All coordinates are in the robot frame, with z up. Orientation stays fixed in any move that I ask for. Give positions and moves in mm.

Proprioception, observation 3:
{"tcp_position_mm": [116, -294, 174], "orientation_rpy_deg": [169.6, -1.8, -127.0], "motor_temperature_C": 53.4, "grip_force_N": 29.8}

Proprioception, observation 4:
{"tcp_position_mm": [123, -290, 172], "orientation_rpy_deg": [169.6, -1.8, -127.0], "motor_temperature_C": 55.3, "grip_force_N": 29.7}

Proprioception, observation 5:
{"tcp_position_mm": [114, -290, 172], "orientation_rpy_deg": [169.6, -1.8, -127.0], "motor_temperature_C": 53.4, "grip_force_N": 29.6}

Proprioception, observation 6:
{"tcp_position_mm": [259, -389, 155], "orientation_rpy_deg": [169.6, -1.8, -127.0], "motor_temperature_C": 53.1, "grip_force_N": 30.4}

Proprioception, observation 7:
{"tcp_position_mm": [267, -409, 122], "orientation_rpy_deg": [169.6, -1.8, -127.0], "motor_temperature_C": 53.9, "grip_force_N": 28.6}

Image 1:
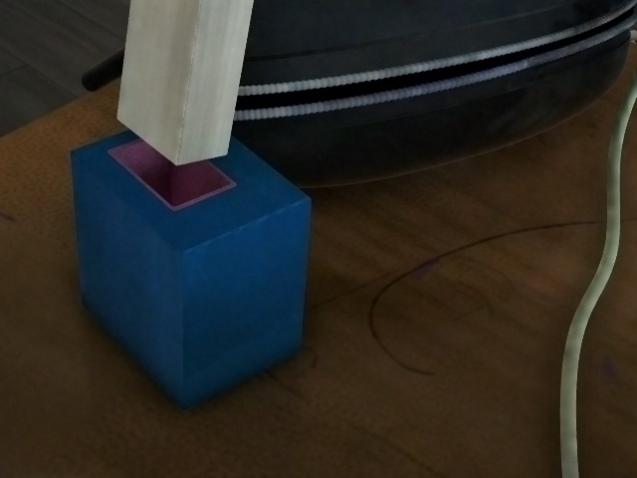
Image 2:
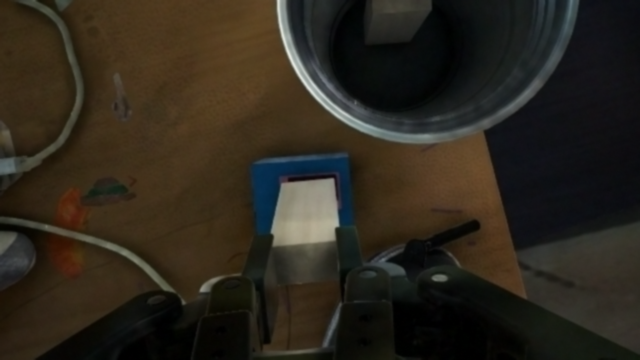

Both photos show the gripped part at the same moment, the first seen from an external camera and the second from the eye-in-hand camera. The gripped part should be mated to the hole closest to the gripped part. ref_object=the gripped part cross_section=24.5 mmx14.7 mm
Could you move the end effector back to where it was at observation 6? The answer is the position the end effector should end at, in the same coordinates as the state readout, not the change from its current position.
[259, -389, 155]

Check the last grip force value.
28.6 N

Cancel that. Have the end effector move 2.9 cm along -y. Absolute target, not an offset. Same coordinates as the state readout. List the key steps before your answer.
Now at [267, -409, 122]
Move by [0, -29, 0]
x: 267 + 0 = 267
y: -409 - 29 = -438
z: 122 + 0 = 122
Answer: [267, -438, 122]
